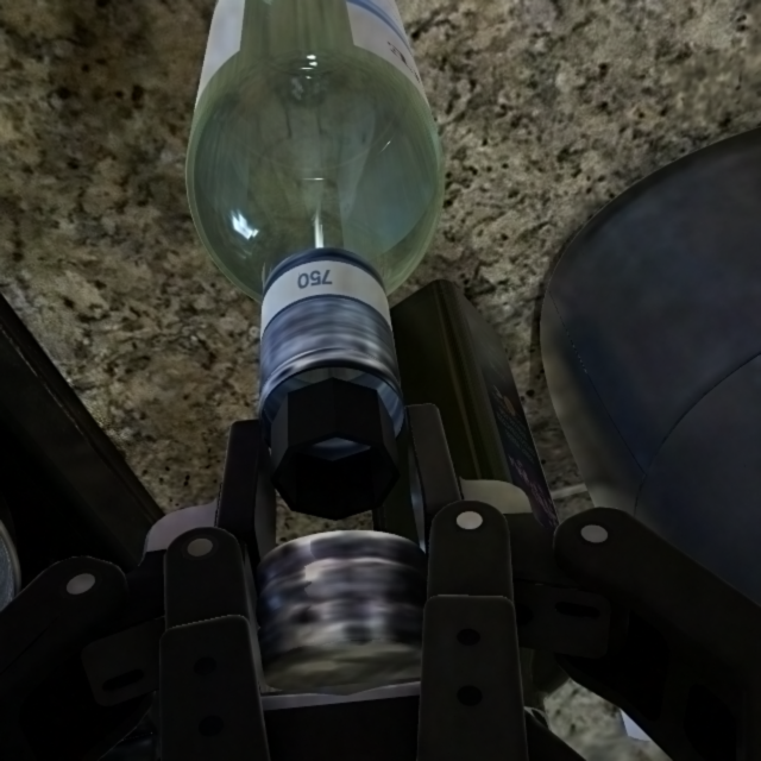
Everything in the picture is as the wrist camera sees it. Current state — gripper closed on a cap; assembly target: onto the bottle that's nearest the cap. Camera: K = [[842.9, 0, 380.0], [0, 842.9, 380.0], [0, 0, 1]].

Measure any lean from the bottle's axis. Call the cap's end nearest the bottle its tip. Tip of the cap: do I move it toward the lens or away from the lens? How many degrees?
Away from the lens, 15°

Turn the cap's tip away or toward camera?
away

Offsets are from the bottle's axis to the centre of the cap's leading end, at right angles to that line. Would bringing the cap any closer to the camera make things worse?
No
